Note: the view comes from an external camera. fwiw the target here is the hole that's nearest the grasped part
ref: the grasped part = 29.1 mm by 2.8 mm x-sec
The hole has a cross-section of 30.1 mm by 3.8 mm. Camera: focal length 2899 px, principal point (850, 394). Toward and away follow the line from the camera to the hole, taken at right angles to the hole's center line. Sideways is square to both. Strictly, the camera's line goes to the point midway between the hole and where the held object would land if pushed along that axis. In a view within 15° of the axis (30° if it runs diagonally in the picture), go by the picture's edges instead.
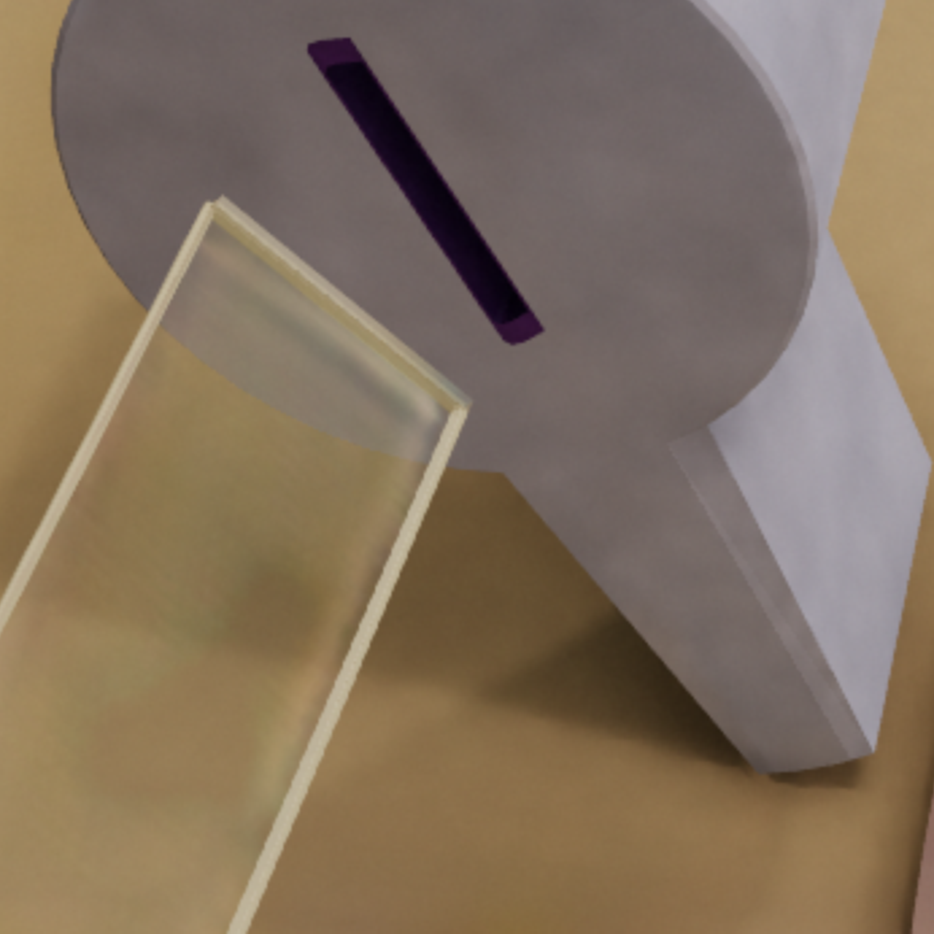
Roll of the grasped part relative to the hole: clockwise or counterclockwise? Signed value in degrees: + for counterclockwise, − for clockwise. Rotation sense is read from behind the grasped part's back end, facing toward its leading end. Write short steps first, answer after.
Across its leading end, its midline runs from (212, 195) to (470, 391)
Matched to the hole, that would run from (257, 171) to (425, 411)
So it's rolled about 22° counterclockwise
So: 22
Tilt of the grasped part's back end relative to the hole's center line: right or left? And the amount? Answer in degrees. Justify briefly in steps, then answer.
Leading end at (344, 295)
50 mm back along its center line: (135, 730)
If it were straight, that would be at (153, 732)
The difference has a component of 17.7 px left
At about 13.64 px/mm, that's 17.7 / 13.64 = 1.3 mm
Its back end leans asin(1.3 / 50) = 1° that way, so its leading end points right
So: Left, 1 degree
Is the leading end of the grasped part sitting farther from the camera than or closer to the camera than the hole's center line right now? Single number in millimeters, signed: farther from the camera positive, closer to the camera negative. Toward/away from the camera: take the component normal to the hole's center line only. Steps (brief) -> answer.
Leading end at (344, 295), hole at (430, 196)
Gap along the axis ≈ 7.2 mm
Pushed straight in, it lands at (367, 242)
Its miss has a component of 67.4 px farther from the camera
Scale that way ≈ 8.26 px/mm
Offset = 67.4 / 8.26 = 8.2 mm
So: 8.2
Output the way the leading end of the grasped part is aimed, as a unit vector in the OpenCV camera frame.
[0.19, -0.67, 0.72]
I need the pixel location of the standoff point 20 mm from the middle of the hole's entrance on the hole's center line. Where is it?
(366, 349)
